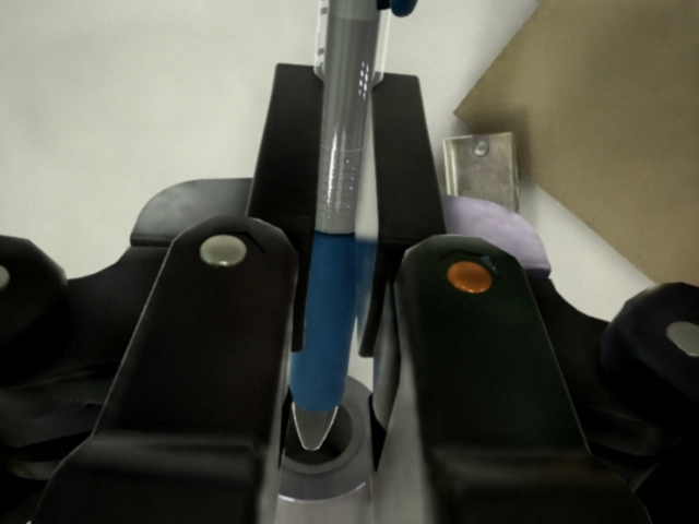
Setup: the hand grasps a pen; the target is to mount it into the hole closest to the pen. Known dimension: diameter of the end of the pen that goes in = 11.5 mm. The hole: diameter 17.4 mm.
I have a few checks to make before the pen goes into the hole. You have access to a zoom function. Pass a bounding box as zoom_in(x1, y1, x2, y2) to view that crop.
zoom_in(130, 244, 410, 524)
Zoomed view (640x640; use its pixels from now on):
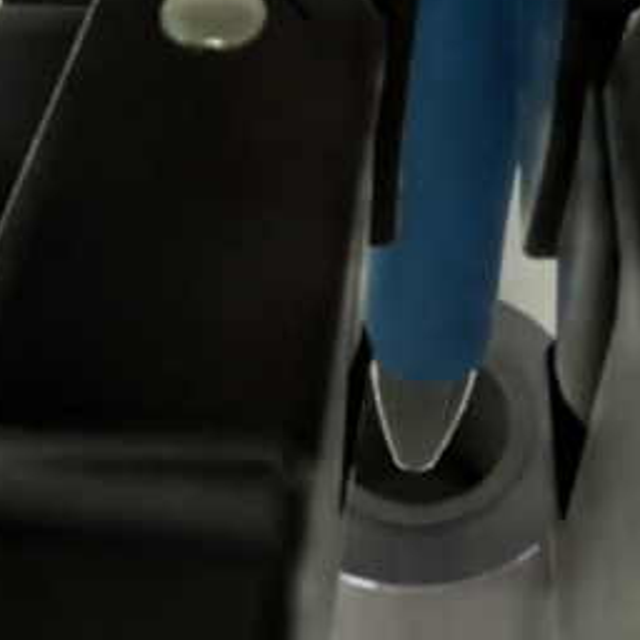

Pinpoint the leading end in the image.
[414, 455]

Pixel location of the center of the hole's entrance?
[418, 420]

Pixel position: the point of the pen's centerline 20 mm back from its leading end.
[431, 296]

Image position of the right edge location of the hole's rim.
[510, 419]

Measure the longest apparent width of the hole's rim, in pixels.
184 px

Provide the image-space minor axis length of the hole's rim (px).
159 px

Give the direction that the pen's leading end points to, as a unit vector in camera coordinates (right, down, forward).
[-0.11, 0.83, 0.55]

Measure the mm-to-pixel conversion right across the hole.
10.6

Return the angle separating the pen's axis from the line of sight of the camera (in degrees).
40°

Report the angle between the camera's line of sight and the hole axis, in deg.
33°

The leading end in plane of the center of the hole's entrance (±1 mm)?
yes

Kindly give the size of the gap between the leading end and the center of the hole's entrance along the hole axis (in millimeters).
0.4 mm

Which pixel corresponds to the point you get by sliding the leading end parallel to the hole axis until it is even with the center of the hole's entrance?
[414, 457]

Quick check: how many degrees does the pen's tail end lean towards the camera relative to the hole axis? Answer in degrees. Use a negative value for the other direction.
-8

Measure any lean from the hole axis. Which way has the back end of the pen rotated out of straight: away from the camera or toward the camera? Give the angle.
Away from the camera, 8°

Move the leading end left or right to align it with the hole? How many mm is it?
right, 0.4 mm

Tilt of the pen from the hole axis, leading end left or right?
left

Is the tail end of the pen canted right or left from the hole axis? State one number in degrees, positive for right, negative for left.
+4

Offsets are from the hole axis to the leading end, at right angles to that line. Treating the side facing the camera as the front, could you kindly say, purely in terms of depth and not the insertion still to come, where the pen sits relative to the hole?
In front of it
